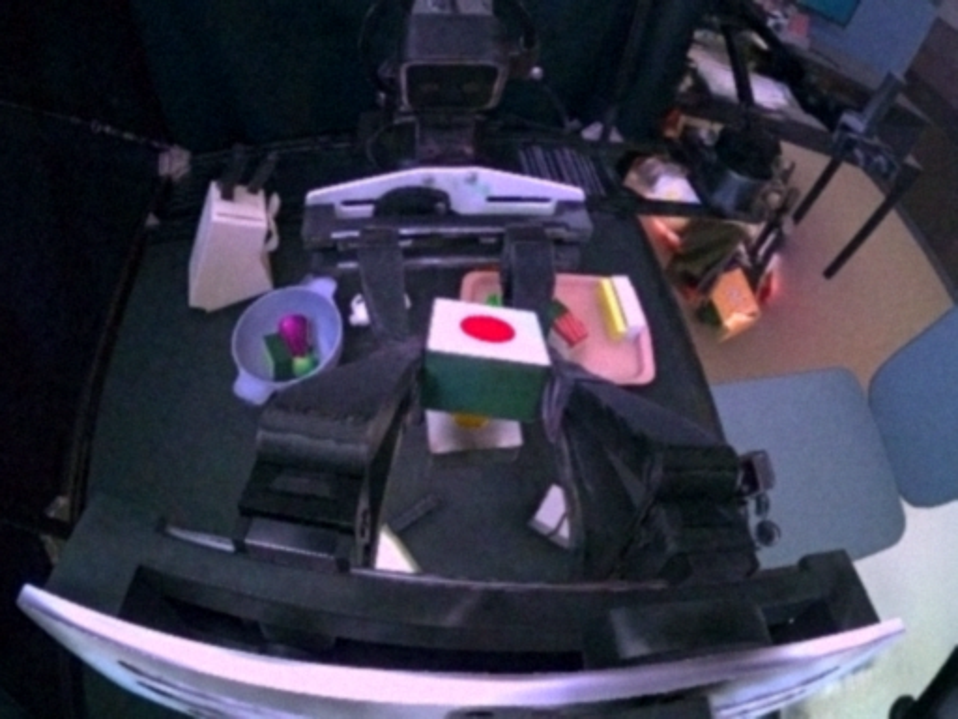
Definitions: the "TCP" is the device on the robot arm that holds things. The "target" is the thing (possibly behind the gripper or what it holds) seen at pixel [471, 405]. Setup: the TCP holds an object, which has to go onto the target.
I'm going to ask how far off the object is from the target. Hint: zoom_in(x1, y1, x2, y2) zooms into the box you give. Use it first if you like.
zoom_in(330, 260, 560, 490)
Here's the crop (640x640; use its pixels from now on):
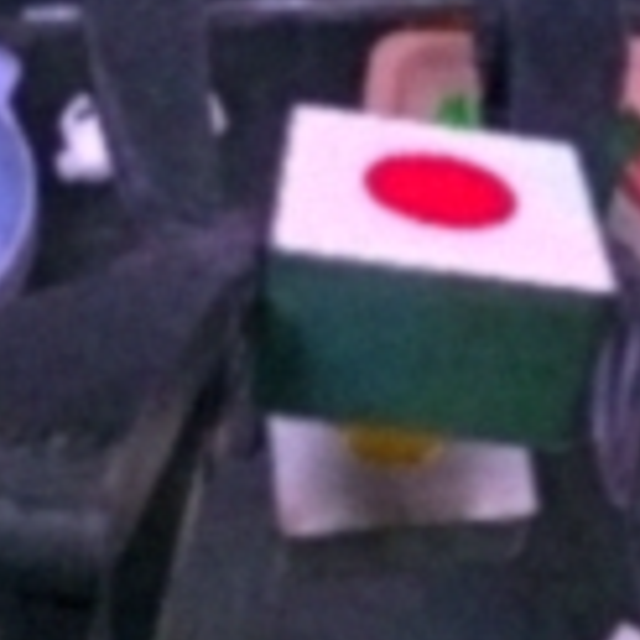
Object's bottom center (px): (410, 343)
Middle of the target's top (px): (395, 404)
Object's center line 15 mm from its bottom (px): (430, 239)
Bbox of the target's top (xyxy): [257, 281, 543, 540]
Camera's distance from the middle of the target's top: 18.6 cm
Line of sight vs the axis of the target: 24°
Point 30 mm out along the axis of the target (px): (413, 307)
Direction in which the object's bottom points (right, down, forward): [-0.16, 0.85, 0.50]
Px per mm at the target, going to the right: 6.9
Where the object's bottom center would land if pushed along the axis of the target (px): (394, 427)
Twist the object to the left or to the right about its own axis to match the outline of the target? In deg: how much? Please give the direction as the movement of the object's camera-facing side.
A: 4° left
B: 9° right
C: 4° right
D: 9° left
B
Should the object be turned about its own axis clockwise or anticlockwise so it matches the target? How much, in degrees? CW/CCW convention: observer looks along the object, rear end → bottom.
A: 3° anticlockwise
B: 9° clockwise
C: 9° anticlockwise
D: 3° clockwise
C
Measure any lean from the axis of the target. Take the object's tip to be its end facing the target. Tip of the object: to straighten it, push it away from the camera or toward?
Away
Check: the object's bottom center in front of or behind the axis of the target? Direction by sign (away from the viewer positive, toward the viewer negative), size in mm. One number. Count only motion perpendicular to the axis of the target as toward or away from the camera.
-3.6
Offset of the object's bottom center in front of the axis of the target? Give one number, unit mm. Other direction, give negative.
3.6
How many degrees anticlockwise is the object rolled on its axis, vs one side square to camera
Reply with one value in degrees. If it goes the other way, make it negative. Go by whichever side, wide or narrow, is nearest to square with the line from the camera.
7
